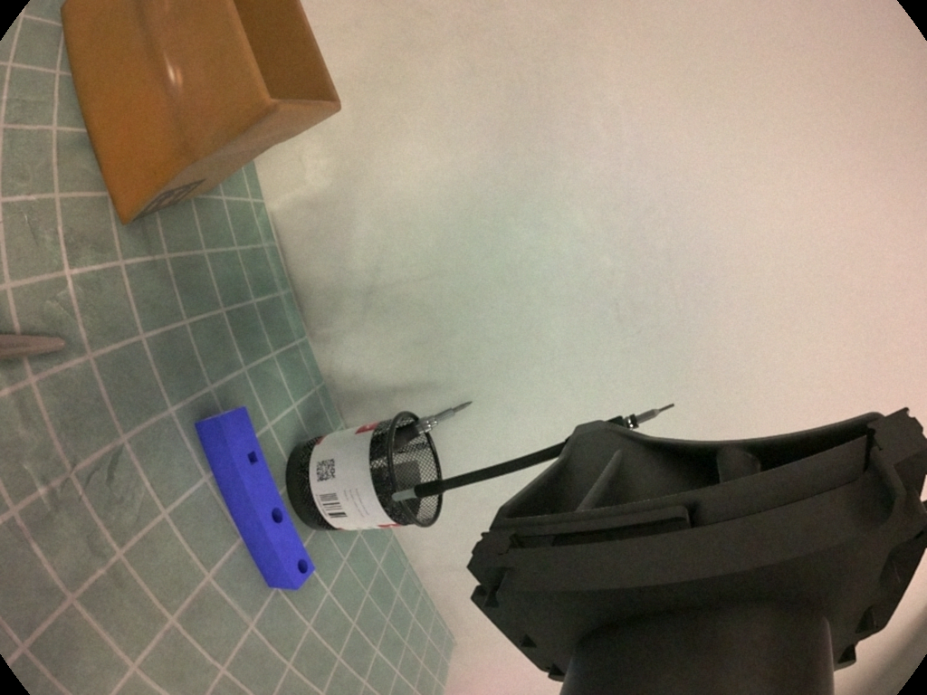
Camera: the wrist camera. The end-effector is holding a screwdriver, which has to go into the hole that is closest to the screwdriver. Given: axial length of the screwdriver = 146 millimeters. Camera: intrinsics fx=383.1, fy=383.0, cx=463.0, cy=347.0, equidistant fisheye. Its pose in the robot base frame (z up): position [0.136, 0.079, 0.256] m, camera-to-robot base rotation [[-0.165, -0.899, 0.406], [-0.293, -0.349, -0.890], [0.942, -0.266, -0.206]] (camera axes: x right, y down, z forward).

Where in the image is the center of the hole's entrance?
(277, 515)
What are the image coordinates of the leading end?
(393, 497)
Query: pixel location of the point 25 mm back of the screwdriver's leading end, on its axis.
(432, 487)
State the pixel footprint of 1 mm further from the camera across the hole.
1.1
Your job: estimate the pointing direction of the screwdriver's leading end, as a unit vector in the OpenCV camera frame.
[-0.86, 0.39, 0.33]
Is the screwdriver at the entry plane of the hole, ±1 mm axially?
no
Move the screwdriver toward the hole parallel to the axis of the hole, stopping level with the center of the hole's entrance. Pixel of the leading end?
(279, 509)
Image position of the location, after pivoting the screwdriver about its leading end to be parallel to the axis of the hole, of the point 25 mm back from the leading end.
(436, 491)
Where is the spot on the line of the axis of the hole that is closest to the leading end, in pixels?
(392, 505)
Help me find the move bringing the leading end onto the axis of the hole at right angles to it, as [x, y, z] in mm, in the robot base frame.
[-4.2, 2.4, 0.0]
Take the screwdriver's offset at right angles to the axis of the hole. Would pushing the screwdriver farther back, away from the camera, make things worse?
Yes
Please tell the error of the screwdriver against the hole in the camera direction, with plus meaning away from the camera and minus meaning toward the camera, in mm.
+2.6 mm
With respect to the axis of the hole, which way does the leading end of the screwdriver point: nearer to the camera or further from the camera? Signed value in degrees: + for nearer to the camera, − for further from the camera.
-10
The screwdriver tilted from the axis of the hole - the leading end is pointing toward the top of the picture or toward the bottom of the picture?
down
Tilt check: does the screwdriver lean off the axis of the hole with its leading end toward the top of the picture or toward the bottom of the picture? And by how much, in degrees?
5° down
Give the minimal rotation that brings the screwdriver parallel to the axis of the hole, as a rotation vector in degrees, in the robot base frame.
[10, -4, 0]
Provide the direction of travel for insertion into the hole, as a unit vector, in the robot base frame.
[0.00, 0.00, -1.00]
